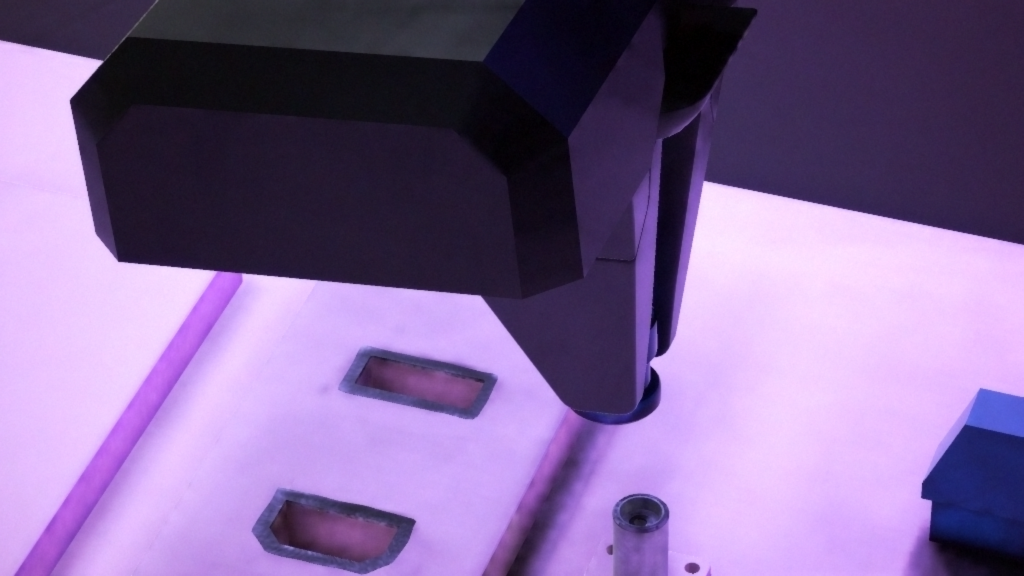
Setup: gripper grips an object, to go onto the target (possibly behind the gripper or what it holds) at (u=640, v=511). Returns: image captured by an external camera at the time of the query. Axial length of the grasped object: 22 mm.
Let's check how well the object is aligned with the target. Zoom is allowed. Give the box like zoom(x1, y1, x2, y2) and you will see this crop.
zoom(470, 306, 740, 576)
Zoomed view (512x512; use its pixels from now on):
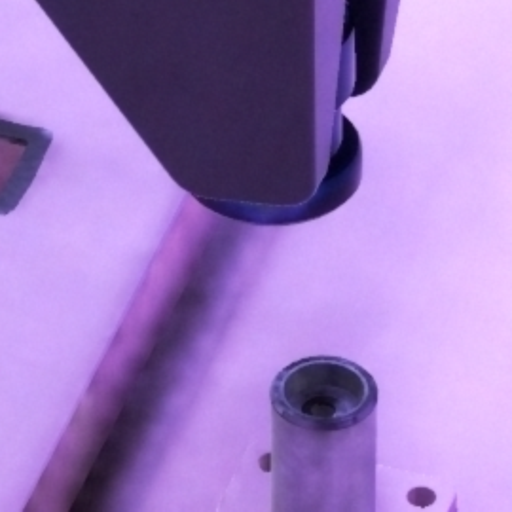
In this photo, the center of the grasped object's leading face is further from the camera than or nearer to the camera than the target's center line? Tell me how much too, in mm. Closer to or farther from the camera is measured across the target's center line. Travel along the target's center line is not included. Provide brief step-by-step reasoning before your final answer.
Bottom at (273, 177), target at (323, 389)
Gap along the axis ≈ 16.1 mm
Pushed straight on, it lands at (272, 334)
Its miss has a component of 54.6 px further from the camera
Scale that way ≈ 8.6 px/mm
Offset = 54.6 / 8.6 = 6.3 mm
Answer: 6.3 mm further
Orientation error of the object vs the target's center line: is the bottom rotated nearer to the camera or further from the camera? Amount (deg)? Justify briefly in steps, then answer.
Bottom at (273, 177)
10 mm back along its center line: (271, 69)
If it were straight, that would be at (273, 77)
The difference has a component of 8.0 px further from the camera
At about 8.39 px/mm, that's 8.0 / 8.39 = 1.0 mm
Its tail end leans asin(1.0 / 10) = 6° that way, so its bottom points nearer to the camera
Answer: 6° nearer
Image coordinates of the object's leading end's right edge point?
(362, 176)
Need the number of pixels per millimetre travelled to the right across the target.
12.9
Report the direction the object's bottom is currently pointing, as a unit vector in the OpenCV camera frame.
[0.03, 0.84, 0.55]
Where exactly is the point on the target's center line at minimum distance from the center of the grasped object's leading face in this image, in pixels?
(325, 231)
